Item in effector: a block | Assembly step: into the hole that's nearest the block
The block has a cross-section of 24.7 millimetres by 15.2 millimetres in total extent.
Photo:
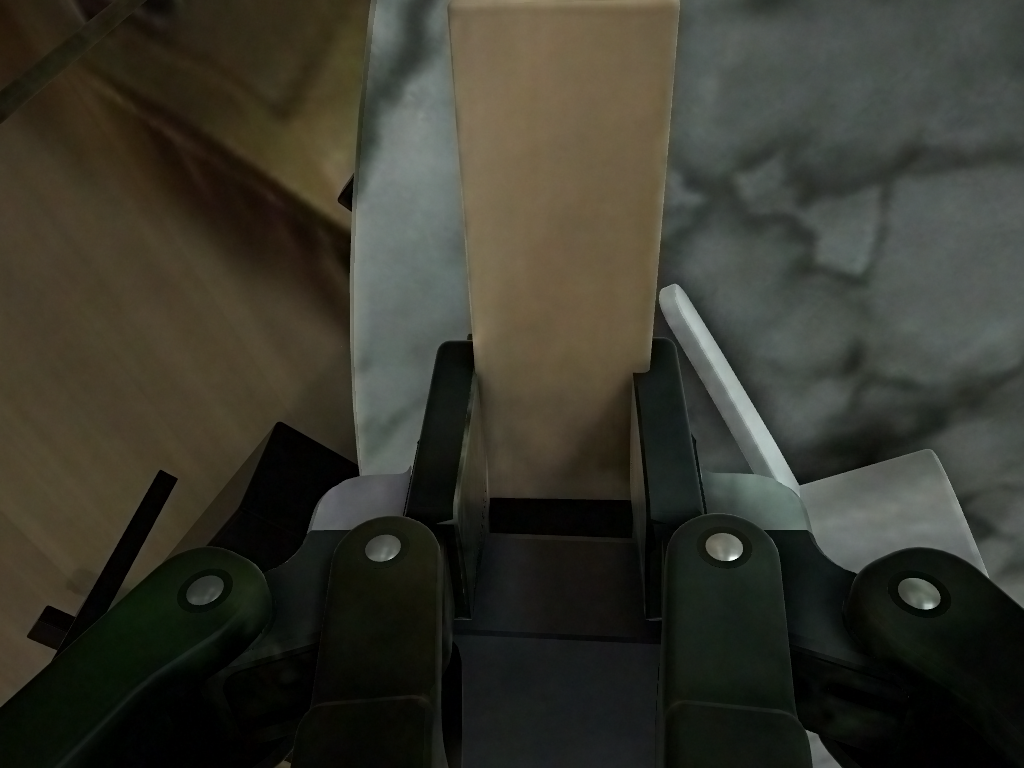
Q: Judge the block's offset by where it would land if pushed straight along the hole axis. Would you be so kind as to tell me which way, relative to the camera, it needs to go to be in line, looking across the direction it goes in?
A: Toward the camera
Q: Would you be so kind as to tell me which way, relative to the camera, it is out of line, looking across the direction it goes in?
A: Away from the camera
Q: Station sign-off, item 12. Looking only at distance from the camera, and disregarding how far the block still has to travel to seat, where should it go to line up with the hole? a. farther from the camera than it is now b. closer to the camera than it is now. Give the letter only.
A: b
